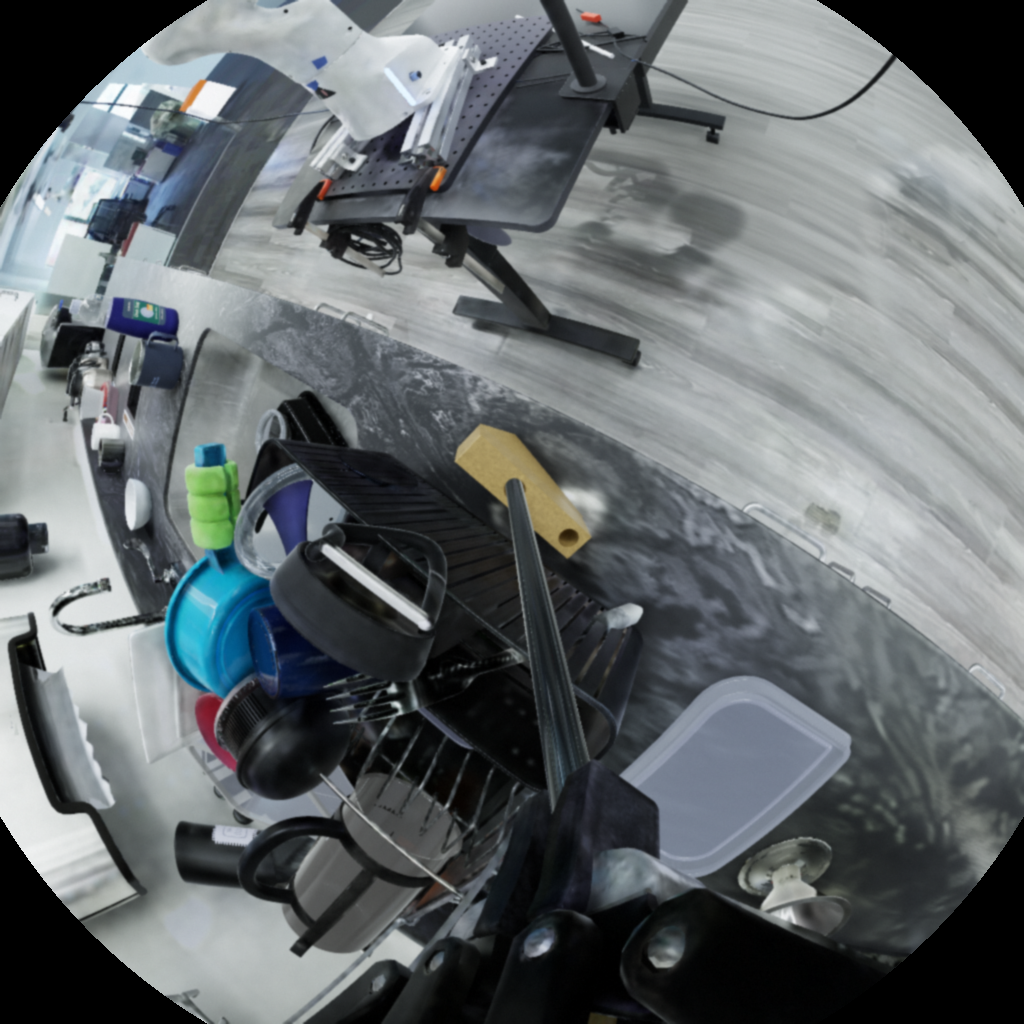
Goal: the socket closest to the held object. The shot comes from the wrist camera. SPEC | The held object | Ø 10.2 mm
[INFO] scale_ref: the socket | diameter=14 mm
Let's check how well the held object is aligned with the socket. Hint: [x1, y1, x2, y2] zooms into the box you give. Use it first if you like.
[460, 440, 560, 540]
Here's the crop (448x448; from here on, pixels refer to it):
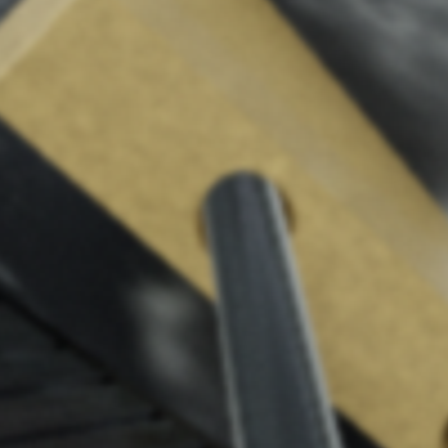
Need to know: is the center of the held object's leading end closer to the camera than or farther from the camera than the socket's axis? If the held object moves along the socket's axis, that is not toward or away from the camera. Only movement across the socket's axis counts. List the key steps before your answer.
Leading end at (241, 206), socket at (245, 223)
Gap along the axis ≈ 11.3 mm
Pushed straight in, it lands at (236, 178)
Its miss has a component of 46.4 px closer to the camera
Scale that way ≈ 6.7 px/mm
Offset = 46.4 / 6.7 = 6.9 mm
Final answer: closer
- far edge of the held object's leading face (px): (248, 241)
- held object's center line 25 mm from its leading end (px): (255, 278)
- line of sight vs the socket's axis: 21°
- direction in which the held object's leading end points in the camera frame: [-0.06, -0.40, 0.91]
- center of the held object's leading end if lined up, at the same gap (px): (251, 253)
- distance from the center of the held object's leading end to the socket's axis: 6.9 mm
